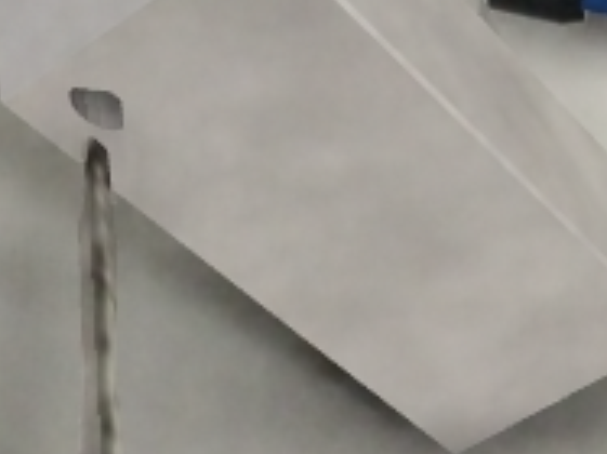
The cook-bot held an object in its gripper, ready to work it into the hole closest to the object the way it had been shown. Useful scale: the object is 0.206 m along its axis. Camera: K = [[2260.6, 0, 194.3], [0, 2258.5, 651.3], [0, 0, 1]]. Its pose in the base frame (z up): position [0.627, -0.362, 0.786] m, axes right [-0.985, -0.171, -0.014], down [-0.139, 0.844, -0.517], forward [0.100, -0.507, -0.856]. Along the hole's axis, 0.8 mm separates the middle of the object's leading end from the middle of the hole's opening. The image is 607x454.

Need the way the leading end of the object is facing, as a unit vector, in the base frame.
[0.21, -0.98, -0.03]

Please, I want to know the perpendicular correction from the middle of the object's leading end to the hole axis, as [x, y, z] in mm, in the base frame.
[-0.6, -0.2, 4.3]

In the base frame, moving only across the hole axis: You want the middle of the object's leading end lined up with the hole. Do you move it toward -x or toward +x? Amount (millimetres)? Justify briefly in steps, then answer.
Move to the right ≈ 0.8 mm, along [-0.95, -0.30, 0.06]
Move away from the viewer ≈ -4.3 mm, along [-0.05, -0.02, -1.00]
x: 0.8 × -0.95 + -4.3 × -0.05 = -0.5 mm
Answer: -x, 0.5 mm

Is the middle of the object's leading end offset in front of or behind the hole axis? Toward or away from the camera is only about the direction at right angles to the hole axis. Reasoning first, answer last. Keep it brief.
Leading end at (97, 143), hole at (99, 107)
Gap along the axis ≈ 0.8 mm
Pushed straight in, it lands at (96, 138)
Its miss has a component of 29.9 px away from the viewer
Scale that way ≈ 6.94 px/mm
Offset = 29.9 / 6.94 = 4.3 mm
Answer: behind
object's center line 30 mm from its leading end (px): (100, 365)
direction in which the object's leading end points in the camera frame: [-0.04, -0.84, 0.54]
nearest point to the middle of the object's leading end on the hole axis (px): (100, 113)
